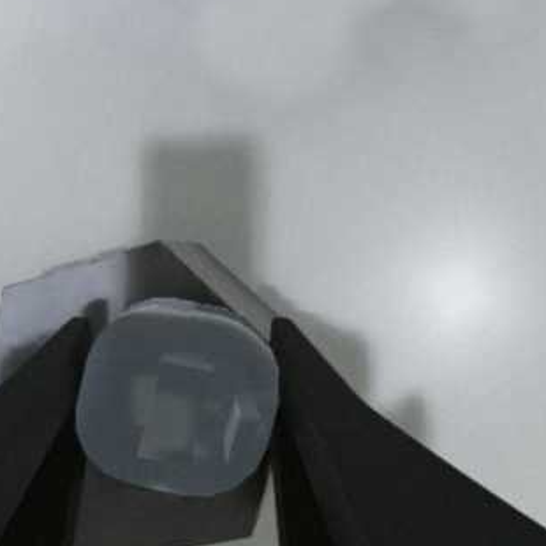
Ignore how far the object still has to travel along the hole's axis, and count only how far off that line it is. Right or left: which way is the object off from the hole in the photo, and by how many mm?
Right, 16.1 mm
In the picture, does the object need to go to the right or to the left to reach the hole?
It needs to go to the left.
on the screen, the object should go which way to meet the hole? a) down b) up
a
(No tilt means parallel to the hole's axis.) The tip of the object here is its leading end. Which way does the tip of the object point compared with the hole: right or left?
Left
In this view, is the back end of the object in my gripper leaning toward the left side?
No
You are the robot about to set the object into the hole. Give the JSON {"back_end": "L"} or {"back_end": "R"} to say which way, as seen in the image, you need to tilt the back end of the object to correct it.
{"back_end": "L"}
